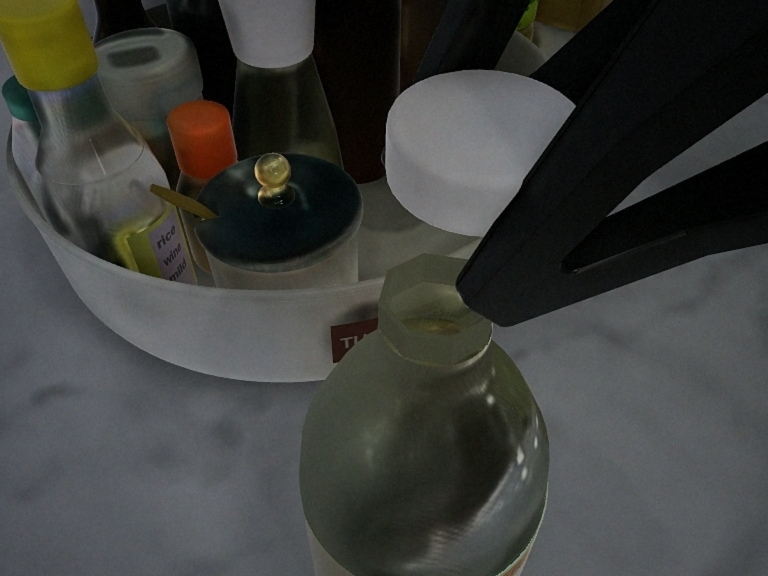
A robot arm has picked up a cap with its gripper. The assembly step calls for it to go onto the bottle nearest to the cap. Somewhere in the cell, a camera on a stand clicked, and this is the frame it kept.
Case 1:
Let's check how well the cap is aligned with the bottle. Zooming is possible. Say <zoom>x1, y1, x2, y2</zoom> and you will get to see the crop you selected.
<zoom>210, 30, 670, 490</zoom>
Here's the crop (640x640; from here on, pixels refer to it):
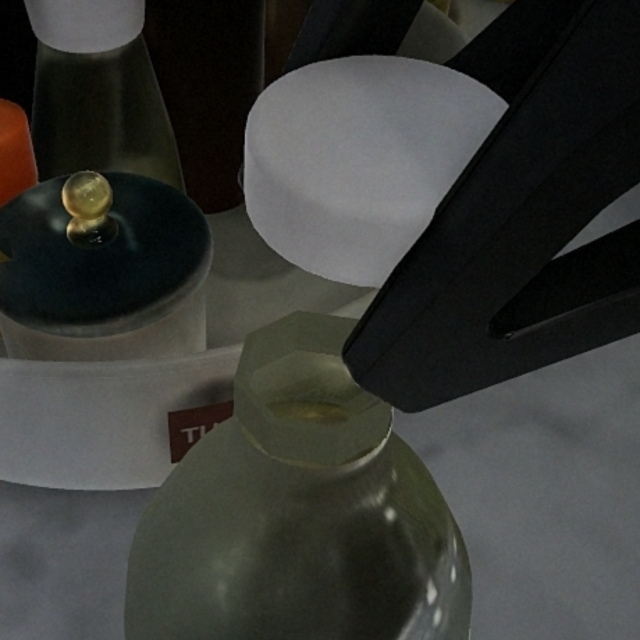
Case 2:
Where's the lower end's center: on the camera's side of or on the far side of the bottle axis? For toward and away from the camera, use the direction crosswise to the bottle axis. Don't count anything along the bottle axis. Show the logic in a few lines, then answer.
Lower end at [374, 204], bottle at [316, 369]
Gap along the axis ≈ 37.2 mm
Pushed straight on, it lands at [348, 402]
Its miss has a component of 29.8 px towards the camera
Scale that way ≈ 4.96 px/mm
Offset = 29.8 / 4.96 = 6.0 mm
Answer: Camera's side
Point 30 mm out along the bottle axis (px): [330, 216]
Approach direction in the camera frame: [0.00, 0.67, 0.74]
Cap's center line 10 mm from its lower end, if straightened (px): [384, 134]
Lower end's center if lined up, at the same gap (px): [334, 171]
